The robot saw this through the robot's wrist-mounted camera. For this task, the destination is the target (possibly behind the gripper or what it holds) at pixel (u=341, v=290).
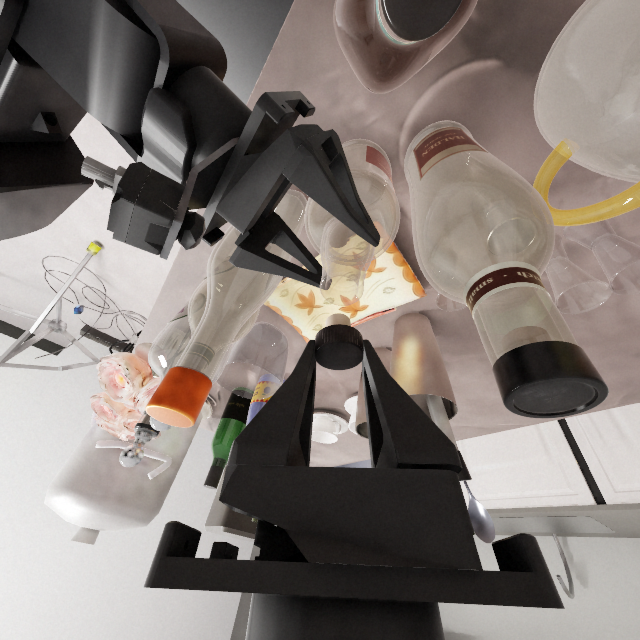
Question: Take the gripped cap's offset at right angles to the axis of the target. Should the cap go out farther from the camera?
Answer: No
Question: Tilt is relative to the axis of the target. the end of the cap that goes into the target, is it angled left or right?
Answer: left
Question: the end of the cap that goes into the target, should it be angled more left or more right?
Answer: right
